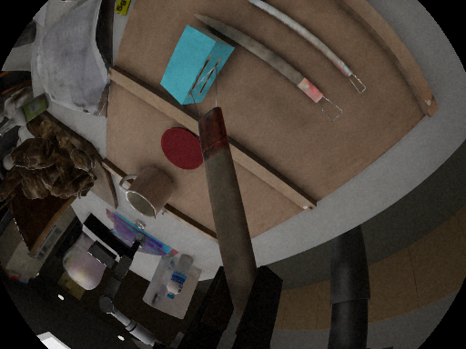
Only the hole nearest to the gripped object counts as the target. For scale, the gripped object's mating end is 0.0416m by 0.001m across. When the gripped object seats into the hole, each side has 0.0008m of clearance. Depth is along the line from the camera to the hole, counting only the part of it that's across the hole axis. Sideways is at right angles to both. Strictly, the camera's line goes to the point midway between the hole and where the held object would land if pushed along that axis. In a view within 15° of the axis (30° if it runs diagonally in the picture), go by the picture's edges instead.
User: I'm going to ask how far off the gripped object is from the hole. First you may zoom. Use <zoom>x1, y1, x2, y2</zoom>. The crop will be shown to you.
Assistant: <zoom>150, 0, 370, 220</zoom>
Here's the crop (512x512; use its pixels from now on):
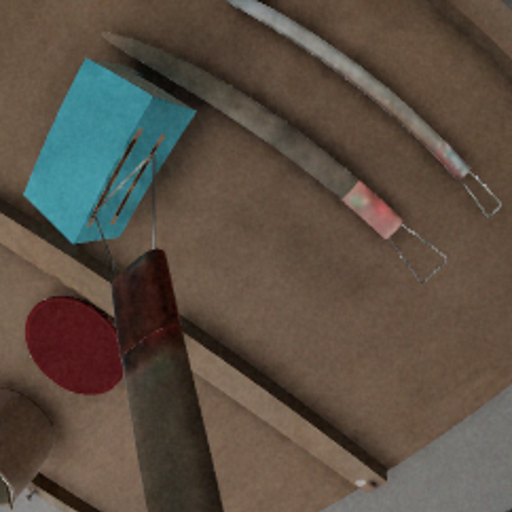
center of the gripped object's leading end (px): (122, 182)
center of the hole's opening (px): (112, 179)
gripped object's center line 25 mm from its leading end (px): (128, 223)
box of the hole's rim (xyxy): [92, 138, 135, 218]
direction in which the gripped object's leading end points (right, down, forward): [-0.21, -0.94, 0.27]
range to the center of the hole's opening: 18.9 cm
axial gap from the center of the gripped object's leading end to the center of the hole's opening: 7.1 mm
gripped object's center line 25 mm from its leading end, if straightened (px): (160, 215)
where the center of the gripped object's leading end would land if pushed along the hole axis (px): (111, 174)
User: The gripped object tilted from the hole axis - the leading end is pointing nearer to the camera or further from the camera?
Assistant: further
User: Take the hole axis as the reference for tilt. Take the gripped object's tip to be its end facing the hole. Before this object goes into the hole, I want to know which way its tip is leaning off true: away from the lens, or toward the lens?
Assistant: Away from the lens
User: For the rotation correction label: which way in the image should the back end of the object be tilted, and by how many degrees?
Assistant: Right, 25°
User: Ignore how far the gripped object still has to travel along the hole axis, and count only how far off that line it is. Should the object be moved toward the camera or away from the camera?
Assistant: away from the camera
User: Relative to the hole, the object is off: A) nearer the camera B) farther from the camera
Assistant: A
